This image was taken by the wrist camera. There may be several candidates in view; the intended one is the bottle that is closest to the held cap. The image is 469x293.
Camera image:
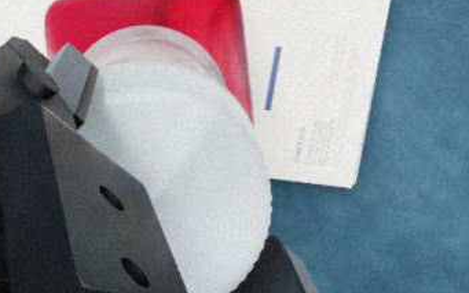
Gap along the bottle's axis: 30.6 mm
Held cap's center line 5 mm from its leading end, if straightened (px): (148, 180)
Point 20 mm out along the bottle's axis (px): (137, 162)
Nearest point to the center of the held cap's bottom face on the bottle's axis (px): (134, 182)
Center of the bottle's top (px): (142, 132)

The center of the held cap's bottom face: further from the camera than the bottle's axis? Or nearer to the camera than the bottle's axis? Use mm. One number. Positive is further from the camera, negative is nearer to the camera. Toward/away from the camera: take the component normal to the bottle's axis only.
-2.6

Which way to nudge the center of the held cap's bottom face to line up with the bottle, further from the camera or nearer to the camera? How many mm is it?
Further, 2.6 mm
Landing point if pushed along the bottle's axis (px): (154, 122)
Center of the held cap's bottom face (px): (149, 170)

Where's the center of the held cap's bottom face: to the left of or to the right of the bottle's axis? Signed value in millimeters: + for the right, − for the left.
2.3

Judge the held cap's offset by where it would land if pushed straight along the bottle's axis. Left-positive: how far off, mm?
-2.3 mm
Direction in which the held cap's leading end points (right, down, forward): [-0.01, -0.24, 0.97]
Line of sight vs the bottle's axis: 17.4 degrees

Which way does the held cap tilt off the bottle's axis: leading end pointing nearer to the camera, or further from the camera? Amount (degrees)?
Nearer, 0.9 degrees
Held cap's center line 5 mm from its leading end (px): (148, 180)
